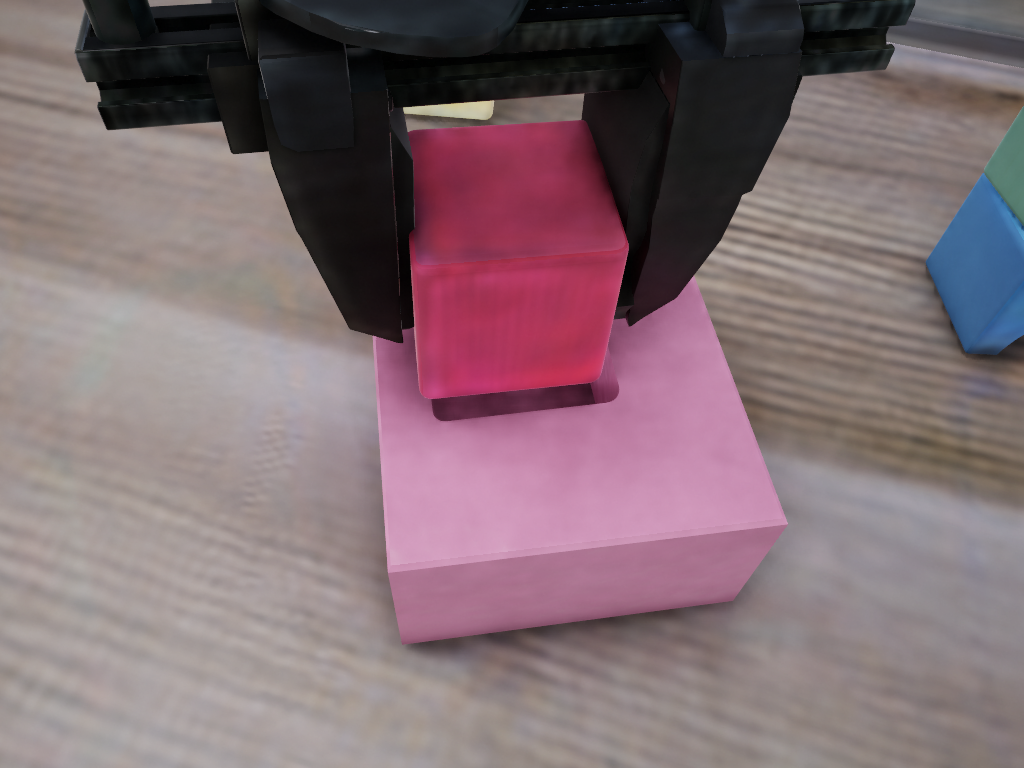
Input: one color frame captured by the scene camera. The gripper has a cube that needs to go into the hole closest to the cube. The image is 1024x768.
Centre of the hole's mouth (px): x=515, y=335
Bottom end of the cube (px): x=501, y=323
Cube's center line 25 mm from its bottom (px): x=506, y=209
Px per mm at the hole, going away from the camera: 4.4
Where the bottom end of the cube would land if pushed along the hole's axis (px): x=500, y=343
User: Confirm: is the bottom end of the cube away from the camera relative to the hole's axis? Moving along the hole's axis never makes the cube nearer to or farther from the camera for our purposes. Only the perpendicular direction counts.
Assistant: No
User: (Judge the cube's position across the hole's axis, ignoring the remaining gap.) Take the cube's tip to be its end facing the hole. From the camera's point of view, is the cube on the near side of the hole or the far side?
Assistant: The near side.
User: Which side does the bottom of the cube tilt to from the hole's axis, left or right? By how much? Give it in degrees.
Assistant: 0°
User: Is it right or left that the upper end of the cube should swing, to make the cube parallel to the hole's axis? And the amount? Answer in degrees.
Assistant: 0°
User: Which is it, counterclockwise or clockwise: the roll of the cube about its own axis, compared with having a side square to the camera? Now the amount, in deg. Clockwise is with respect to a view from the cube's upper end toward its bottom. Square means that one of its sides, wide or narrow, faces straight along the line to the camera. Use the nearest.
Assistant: Counterclockwise, 10°
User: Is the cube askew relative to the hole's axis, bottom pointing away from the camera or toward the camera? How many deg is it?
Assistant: Toward, 1°
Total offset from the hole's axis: 3.3 mm
